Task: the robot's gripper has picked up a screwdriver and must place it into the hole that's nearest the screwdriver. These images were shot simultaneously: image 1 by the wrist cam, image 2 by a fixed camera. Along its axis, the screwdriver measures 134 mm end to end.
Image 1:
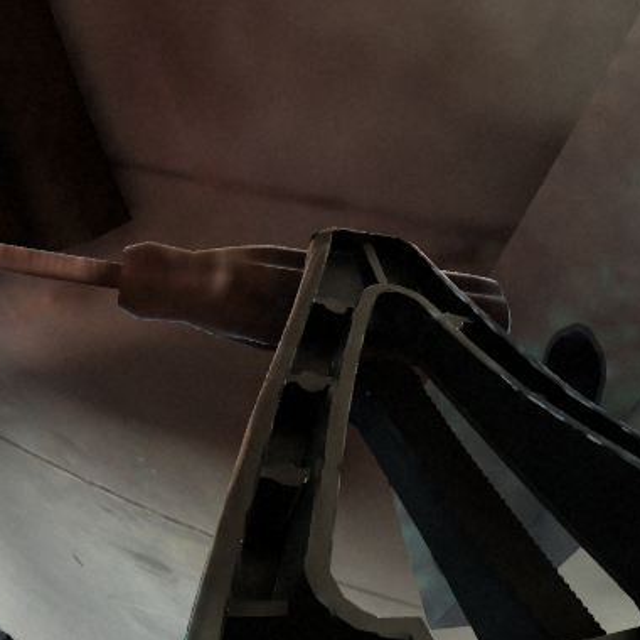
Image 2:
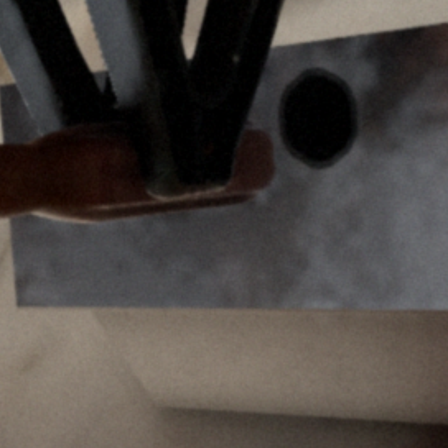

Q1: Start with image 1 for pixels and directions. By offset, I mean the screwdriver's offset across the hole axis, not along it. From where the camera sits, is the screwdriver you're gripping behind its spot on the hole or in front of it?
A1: Behind
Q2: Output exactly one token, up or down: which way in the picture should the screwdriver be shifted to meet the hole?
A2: down
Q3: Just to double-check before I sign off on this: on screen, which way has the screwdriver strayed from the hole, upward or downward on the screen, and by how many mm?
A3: Upward, 6.9 mm
